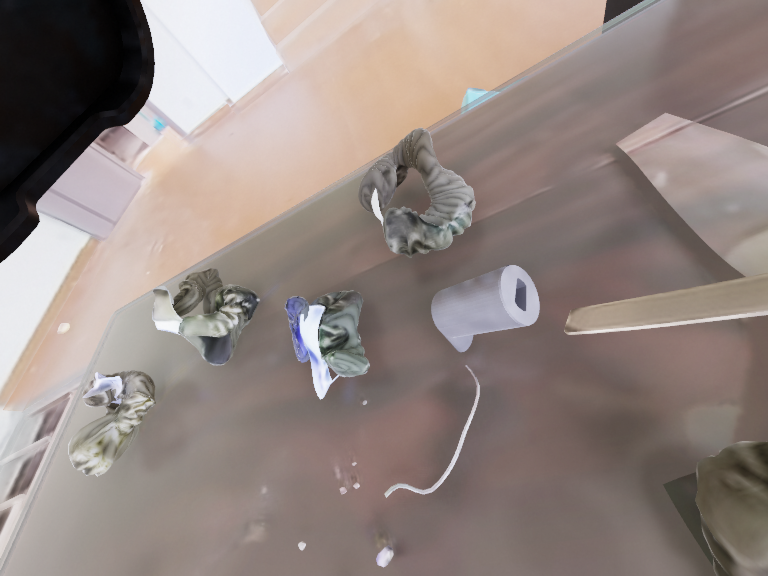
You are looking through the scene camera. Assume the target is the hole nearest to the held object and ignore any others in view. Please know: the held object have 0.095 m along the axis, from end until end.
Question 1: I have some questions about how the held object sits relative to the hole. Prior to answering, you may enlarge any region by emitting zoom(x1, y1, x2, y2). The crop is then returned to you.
zoom(398, 160, 768, 530)
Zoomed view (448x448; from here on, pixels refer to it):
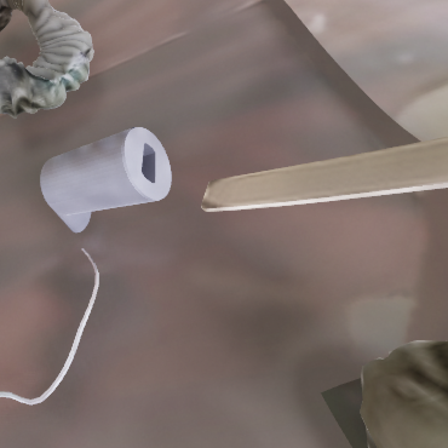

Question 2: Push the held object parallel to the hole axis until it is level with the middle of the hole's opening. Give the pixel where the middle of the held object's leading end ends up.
(154, 205)

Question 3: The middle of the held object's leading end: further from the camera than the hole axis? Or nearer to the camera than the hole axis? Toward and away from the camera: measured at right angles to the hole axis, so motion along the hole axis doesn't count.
nearer

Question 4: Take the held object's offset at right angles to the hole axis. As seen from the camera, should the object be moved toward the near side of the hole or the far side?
far

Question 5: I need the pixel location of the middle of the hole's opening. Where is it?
(149, 162)

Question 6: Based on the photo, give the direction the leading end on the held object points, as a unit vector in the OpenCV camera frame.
[-0.52, 0.27, 0.81]

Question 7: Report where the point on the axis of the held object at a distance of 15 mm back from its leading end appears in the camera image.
(304, 182)

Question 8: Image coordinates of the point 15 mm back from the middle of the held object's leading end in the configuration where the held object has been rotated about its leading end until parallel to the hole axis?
(304, 182)

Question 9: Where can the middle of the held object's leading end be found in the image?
(201, 198)

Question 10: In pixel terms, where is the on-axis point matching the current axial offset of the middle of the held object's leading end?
(192, 150)

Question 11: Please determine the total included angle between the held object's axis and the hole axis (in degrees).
0
